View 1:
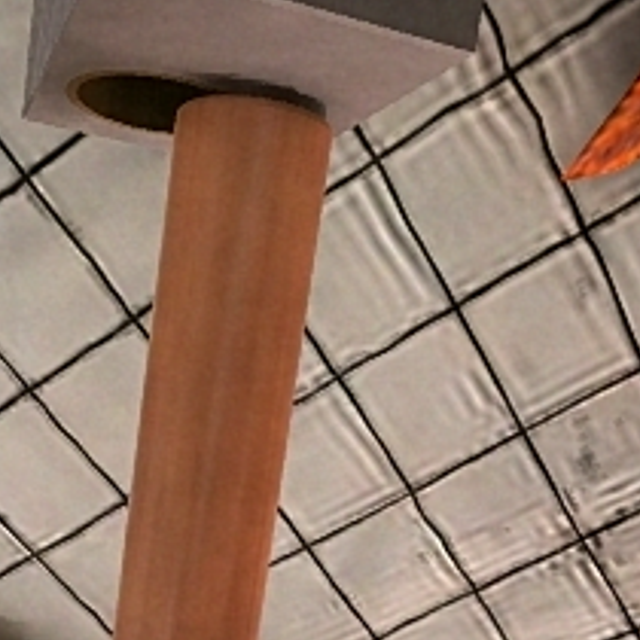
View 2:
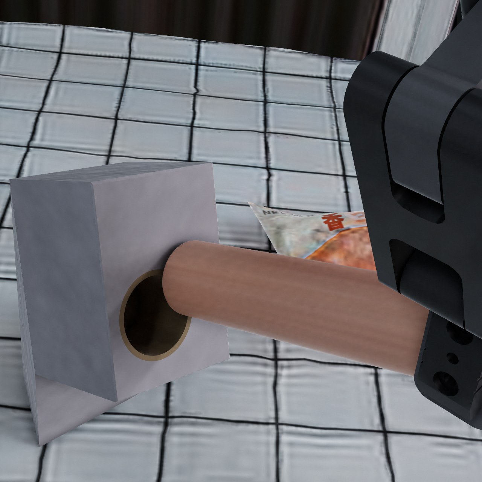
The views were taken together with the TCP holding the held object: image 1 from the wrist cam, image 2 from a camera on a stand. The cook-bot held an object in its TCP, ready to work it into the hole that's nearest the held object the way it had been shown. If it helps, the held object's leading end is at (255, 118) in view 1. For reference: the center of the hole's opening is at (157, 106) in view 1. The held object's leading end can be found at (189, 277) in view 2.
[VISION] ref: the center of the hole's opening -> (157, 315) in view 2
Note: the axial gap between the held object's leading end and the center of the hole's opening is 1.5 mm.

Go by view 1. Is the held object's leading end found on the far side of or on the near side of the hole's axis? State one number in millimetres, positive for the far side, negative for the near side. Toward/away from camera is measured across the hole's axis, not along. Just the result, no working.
-6
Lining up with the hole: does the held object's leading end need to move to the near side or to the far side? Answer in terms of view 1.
far side
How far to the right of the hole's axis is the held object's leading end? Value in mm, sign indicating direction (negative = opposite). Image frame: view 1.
+17
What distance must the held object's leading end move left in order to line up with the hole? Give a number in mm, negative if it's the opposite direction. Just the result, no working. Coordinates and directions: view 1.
+17
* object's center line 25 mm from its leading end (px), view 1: (234, 273)
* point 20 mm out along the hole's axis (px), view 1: (143, 226)
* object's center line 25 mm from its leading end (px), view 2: (240, 288)
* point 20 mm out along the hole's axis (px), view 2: (196, 323)
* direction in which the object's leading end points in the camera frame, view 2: [-0.70, -0.11, 0.70]
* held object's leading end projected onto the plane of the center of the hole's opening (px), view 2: (186, 276)
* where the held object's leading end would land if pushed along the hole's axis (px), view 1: (256, 108)
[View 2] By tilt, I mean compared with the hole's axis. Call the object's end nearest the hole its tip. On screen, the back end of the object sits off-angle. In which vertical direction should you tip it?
Up
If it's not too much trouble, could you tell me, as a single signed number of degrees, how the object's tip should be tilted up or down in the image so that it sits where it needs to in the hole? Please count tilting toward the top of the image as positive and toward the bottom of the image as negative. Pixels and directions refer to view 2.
-2°
